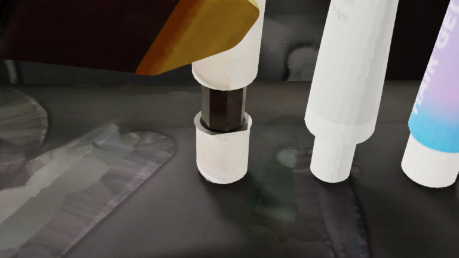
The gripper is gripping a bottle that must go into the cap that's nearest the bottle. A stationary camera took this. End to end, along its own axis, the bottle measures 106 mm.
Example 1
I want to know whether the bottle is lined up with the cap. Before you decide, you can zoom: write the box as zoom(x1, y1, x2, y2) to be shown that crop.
zoom(120, 0, 290, 170)
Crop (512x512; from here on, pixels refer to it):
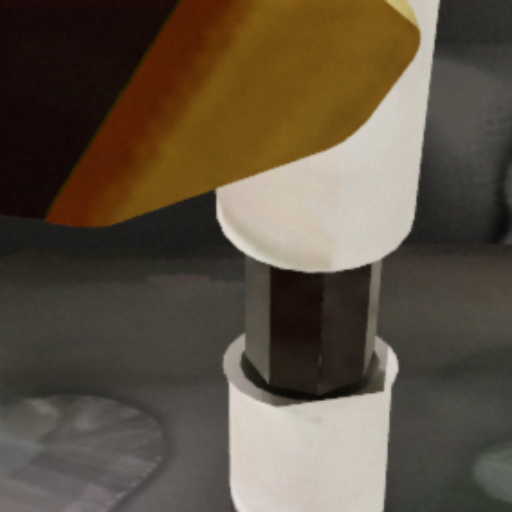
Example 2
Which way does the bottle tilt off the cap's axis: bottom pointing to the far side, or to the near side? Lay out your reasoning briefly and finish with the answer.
If it were straight, the bottle would be seen about 58° from end-on
It's seen about 49° from end-on
Its back end leans 58 - 49 = 9° to the near side, so its bottom points to the far side
Answer: Far side
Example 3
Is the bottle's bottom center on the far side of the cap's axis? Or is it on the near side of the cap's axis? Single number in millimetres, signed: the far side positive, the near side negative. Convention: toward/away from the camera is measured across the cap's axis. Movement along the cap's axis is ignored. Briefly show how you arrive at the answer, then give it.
Bottom at [310, 351], cap at [310, 363]
Gap along the axis ≈ 1.9 mm
Pushed straight in, it lands at [310, 363]
Its miss has a component of 0.1 px to the far side
Scale that way ≈ 3.97 px/mm
Offset = 0.1 / 3.97 = 0.0 mm
Answer: 0.0
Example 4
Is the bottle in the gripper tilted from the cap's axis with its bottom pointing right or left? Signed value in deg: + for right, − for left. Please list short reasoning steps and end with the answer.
Bottom at [310, 351]
30 mm back along its center line: [315, 161]
If it were straight, that would be at [317, 143]
The difference has a component of 2.0 px left
At about 8.29 px/mm, that's 2.0 / 8.29 = 0.2 mm
Its back end leans asin(0.2 / 30) = 0° that way
Answer: 0
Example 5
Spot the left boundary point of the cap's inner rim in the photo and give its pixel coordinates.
[239, 360]
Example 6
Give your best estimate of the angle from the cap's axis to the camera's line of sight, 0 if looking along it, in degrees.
58
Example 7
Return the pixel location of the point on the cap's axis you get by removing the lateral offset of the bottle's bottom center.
[310, 351]
